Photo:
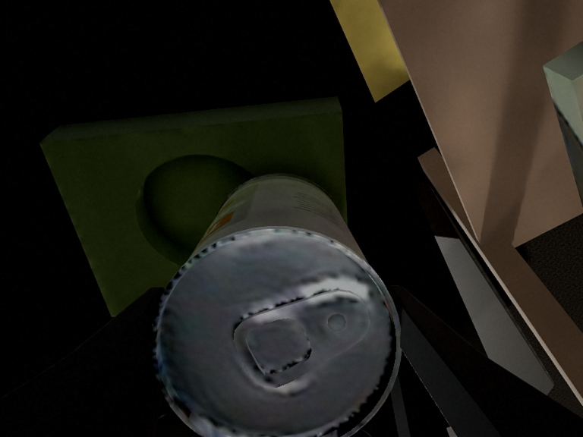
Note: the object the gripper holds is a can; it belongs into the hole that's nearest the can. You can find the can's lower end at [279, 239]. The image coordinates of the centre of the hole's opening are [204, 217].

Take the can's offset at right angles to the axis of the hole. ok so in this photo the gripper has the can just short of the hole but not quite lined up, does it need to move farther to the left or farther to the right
farther to the left

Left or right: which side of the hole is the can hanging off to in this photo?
right

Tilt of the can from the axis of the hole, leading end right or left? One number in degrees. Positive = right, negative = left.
3

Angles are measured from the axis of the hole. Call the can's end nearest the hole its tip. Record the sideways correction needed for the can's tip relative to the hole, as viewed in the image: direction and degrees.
Left, 3°

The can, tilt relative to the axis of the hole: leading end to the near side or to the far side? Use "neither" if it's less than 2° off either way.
far side
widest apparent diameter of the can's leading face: 134 px
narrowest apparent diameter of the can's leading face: 129 px
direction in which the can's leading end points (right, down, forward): [-0.02, -0.22, 0.97]
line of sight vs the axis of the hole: 33°
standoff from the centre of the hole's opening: 10.1 mm
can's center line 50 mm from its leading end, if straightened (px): [277, 332]
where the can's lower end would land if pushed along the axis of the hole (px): [279, 226]
